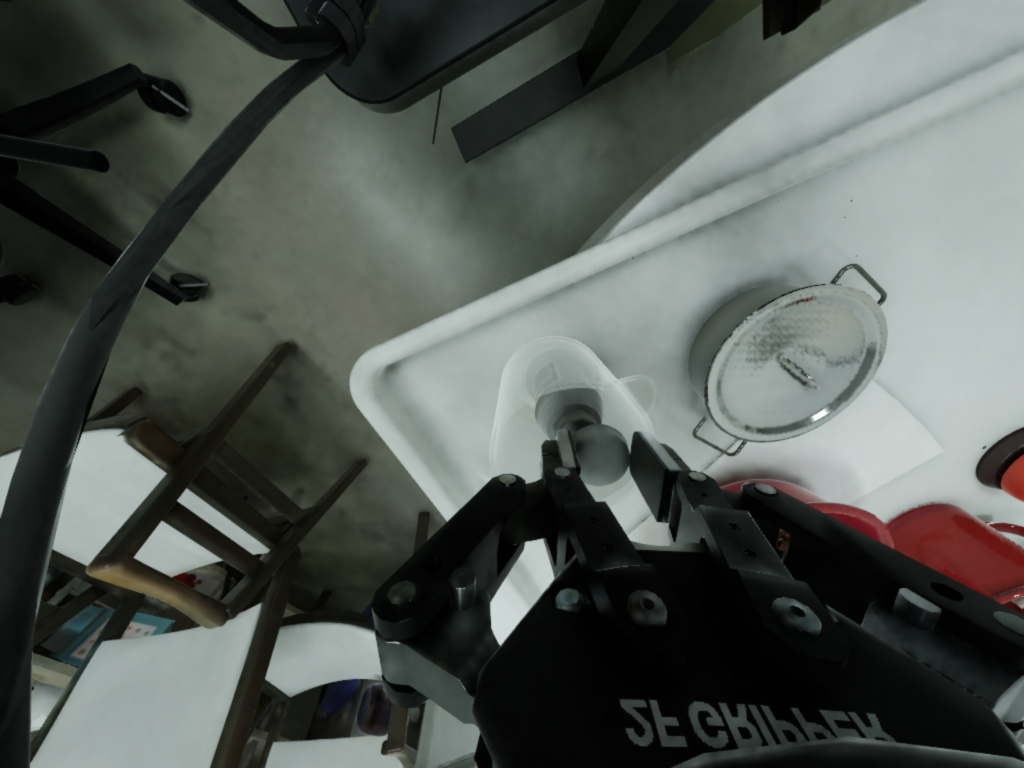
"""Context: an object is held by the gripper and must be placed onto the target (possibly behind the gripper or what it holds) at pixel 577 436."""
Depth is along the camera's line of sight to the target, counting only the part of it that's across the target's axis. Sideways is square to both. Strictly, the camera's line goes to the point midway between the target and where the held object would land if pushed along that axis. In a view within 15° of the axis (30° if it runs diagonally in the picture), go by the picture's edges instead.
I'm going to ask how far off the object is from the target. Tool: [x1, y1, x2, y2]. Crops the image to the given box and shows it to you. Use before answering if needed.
[520, 400, 640, 520]
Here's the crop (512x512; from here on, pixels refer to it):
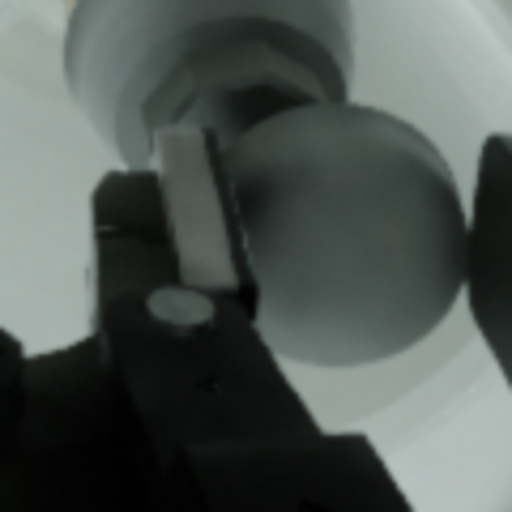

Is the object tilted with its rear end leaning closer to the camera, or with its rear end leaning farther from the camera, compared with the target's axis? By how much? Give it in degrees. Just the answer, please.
11.0° closer

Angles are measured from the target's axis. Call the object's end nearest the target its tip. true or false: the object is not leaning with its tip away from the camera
false
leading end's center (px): (327, 223)
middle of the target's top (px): (243, 154)
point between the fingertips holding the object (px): (340, 214)
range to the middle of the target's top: 18.9 cm
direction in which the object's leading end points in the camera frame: [0.04, -0.30, 0.95]
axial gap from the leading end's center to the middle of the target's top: 14.7 mm
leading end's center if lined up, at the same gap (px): (268, 231)
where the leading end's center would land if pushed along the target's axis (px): (297, 147)
